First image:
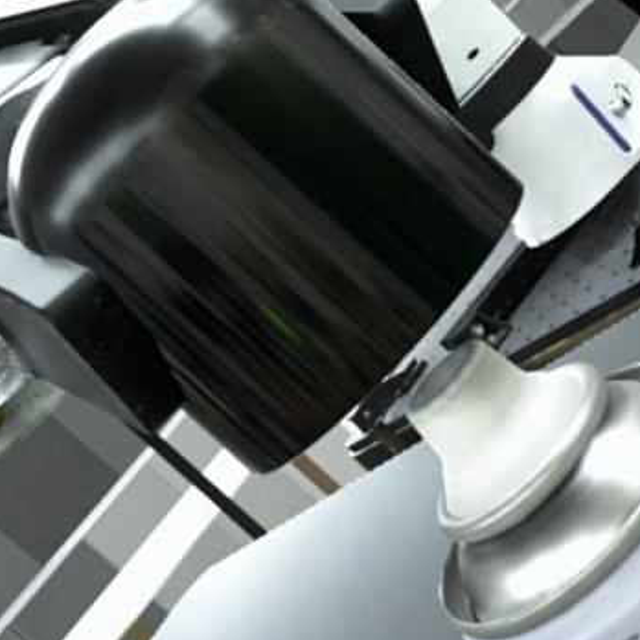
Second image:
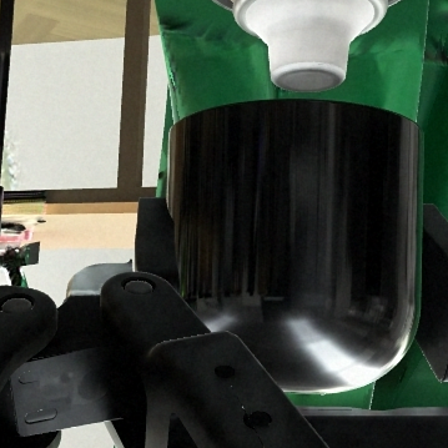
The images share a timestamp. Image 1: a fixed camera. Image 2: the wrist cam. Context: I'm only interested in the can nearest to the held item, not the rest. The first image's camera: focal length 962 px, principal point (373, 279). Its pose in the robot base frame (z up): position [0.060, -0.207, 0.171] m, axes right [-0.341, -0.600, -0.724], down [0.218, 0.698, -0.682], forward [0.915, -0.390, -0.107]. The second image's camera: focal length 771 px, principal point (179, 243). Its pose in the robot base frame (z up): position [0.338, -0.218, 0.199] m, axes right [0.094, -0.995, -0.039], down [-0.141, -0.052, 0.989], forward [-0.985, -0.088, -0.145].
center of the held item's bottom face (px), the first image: (385, 325)
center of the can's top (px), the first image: (440, 376)
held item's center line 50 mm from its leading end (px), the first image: (109, 70)
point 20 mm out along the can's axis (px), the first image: (339, 281)
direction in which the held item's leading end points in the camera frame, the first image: [0.73, 0.68, 0.11]
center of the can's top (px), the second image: (307, 81)
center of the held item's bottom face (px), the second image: (293, 139)
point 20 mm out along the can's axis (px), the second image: (306, 174)
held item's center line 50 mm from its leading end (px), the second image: (287, 376)
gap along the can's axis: 12 mm
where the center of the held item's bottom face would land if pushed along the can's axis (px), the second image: (294, 87)
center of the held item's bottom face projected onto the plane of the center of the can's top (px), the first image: (445, 381)

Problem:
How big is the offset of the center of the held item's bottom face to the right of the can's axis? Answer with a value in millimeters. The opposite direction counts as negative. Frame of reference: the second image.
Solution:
-3

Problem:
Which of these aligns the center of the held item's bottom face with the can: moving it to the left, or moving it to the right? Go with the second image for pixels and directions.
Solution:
right

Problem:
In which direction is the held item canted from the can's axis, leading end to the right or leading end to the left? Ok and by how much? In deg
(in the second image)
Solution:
0 deg

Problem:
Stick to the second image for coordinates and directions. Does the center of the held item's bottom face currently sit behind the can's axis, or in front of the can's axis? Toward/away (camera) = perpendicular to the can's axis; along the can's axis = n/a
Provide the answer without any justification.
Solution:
behind

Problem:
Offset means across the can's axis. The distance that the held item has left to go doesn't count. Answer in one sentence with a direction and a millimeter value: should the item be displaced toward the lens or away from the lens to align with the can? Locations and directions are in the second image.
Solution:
It should be displaced 4 mm toward the lens.

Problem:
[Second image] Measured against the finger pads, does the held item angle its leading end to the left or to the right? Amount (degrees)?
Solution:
right, 2 deg

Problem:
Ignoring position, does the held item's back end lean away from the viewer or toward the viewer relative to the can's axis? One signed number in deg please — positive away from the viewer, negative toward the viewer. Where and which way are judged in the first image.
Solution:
0
